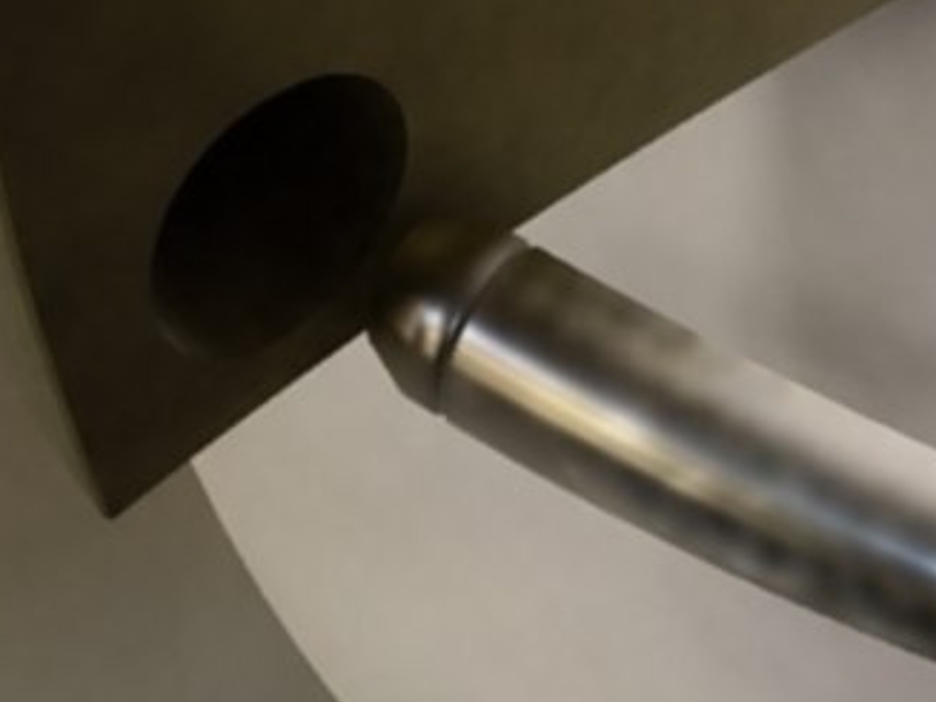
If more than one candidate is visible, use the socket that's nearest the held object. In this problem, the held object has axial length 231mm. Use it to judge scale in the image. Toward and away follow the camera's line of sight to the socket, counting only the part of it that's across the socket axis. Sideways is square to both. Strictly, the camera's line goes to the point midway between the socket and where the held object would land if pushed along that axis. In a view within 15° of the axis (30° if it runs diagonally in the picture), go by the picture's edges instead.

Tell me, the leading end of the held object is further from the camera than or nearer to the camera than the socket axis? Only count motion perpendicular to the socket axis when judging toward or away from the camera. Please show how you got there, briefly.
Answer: Leading end at (395, 272), socket at (286, 222)
Gap along the axis ≈ 0.3 mm
Pushed straight in, it lands at (391, 268)
Its miss has a component of 110.2 px further from the camera
Scale that way ≈ 10.38 px/mm
Offset = 110.2 / 10.38 = 10.6 mm
=> further

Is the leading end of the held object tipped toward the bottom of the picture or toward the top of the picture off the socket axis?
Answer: down

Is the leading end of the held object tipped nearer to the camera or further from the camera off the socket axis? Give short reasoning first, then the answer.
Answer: If it were straight, the held object would be seen about 61° from end-on
It's seen about 66° from end-on
Its tail end leans 66 - 61 = 5° further from the camera, so its leading end points nearer to the camera
=> nearer

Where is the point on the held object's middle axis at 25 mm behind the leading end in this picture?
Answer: (784, 509)

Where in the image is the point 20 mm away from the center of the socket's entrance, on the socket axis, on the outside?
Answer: (599, 508)

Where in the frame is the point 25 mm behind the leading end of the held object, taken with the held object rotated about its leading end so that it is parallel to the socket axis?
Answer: (752, 561)

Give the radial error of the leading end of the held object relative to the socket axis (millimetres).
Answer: 10.8 mm
